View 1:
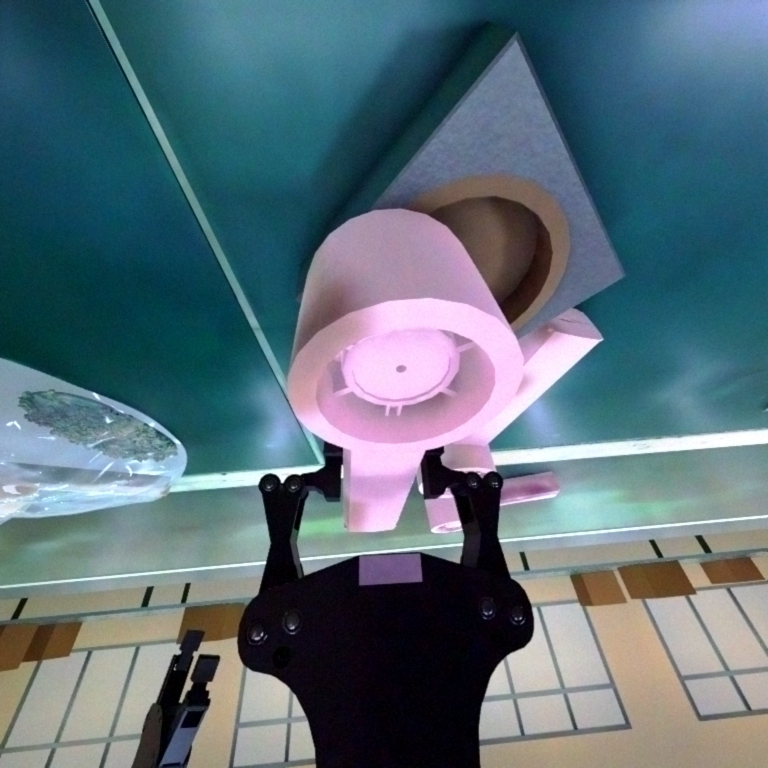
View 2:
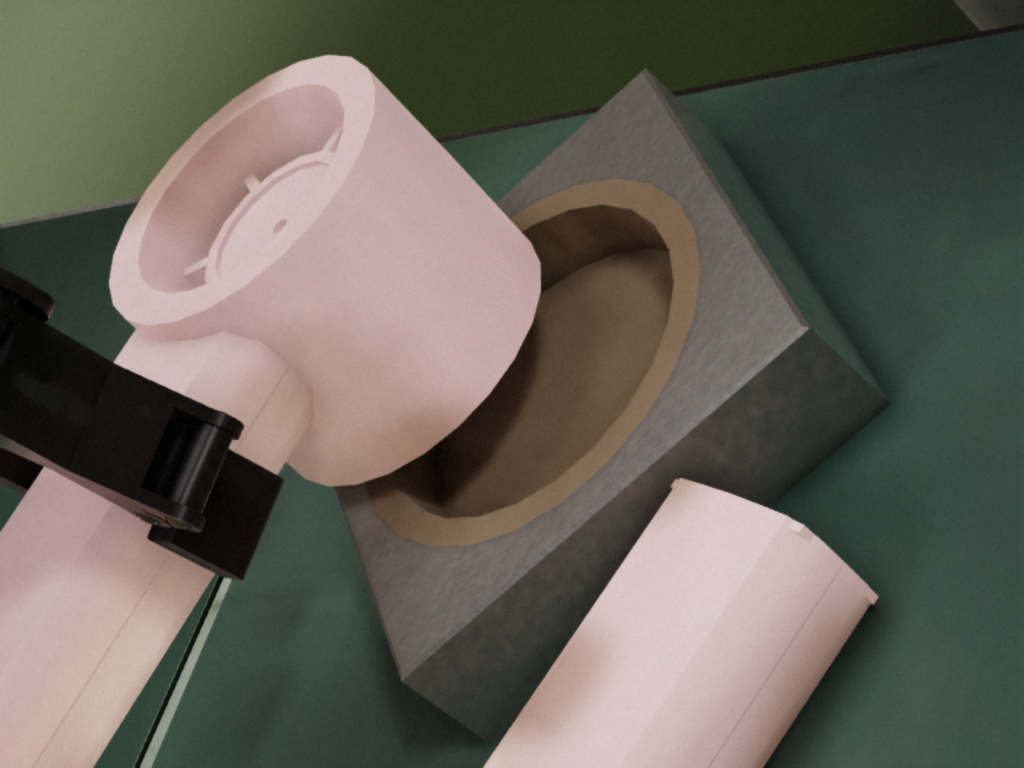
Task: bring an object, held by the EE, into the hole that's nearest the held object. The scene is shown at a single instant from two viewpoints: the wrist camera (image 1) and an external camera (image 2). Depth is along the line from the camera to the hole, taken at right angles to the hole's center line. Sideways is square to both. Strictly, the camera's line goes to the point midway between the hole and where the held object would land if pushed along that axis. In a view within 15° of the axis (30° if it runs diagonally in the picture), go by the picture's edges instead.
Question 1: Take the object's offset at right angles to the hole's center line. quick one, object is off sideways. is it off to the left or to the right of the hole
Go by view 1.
to the left
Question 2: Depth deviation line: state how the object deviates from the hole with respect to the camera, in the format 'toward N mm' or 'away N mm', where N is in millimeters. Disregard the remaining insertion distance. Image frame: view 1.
toward 9 mm
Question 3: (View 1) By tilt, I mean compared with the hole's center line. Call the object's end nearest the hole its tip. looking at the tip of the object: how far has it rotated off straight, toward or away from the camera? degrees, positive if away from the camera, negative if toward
+4.8°
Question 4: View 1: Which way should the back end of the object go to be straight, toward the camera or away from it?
Away from the camera, by 4.8°.
